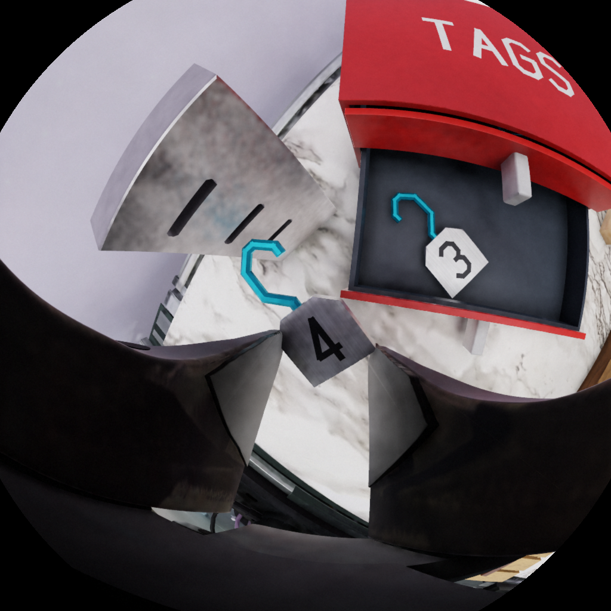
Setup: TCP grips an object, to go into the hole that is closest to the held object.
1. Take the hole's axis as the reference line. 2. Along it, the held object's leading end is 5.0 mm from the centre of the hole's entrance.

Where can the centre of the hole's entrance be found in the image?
[244, 224]
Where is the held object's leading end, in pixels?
[247, 243]
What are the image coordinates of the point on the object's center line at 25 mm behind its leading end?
[282, 288]
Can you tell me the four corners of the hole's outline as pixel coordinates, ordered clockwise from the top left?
[260, 202], [266, 205], [230, 244], [222, 243]
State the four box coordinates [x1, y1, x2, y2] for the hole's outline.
[222, 202, 266, 244]
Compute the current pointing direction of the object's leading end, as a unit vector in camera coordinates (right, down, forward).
[-0.62, -0.79, -0.05]
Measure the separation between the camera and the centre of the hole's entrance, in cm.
10.4 cm
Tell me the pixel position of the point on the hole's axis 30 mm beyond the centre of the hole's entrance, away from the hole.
[286, 278]
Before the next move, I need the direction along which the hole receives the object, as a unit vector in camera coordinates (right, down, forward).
[-0.62, -0.78, 0.09]
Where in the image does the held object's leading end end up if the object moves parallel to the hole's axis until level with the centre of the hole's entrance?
[241, 235]
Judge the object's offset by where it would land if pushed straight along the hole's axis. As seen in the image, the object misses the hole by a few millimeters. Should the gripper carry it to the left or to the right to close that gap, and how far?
To the right, 3.8 mm
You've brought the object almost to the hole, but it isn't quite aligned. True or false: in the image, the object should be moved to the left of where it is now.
False
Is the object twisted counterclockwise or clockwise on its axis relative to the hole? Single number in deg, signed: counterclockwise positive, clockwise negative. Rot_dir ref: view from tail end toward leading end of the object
0
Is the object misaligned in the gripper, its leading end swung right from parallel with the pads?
No
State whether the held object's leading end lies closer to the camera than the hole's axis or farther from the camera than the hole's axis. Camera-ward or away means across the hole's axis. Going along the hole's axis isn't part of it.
Farther
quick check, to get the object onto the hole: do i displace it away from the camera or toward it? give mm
toward the camera, 6.8 mm
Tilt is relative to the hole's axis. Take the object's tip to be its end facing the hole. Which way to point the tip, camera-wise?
Away from the camera.
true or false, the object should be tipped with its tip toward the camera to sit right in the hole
false
